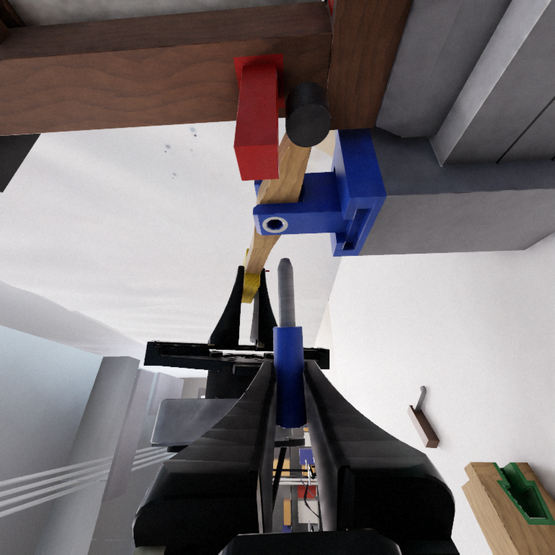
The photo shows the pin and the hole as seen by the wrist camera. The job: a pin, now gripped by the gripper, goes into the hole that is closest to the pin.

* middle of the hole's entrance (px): (275, 225)
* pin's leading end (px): (284, 258)
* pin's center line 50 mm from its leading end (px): (288, 360)
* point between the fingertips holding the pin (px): (290, 378)
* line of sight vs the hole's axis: 53°
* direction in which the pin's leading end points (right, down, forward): [-0.03, -0.98, 0.17]
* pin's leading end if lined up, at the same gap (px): (275, 265)
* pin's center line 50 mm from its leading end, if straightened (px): (288, 361)
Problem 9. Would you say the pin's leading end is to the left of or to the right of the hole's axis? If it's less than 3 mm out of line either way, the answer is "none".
right
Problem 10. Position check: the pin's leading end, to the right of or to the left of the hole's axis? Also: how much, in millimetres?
right, 4.9 mm
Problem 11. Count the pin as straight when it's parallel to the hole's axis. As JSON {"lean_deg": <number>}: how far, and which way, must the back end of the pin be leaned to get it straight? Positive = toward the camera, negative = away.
{"lean_deg": 15}
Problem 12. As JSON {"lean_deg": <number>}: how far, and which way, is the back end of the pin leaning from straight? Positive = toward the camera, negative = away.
{"lean_deg": -15}
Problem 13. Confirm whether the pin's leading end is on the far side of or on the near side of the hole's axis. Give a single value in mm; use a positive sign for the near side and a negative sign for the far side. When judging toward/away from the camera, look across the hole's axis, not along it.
6.4
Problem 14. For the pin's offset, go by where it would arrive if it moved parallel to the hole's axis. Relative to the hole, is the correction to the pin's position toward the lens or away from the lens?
Away from the lens
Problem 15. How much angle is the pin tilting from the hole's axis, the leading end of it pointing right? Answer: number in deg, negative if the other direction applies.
0
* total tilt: 15°
